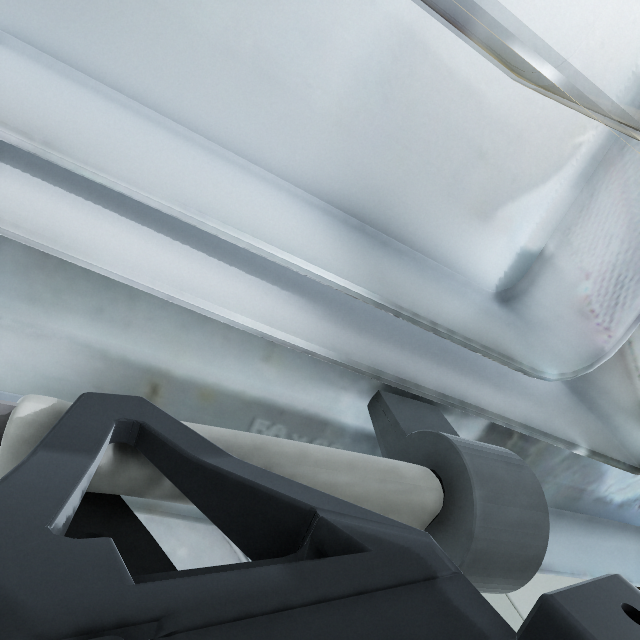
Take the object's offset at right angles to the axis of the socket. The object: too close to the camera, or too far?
Too close
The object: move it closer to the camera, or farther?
Farther
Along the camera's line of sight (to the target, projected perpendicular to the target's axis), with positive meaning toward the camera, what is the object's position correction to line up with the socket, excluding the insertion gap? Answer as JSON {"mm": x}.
{"mm": -7.3}
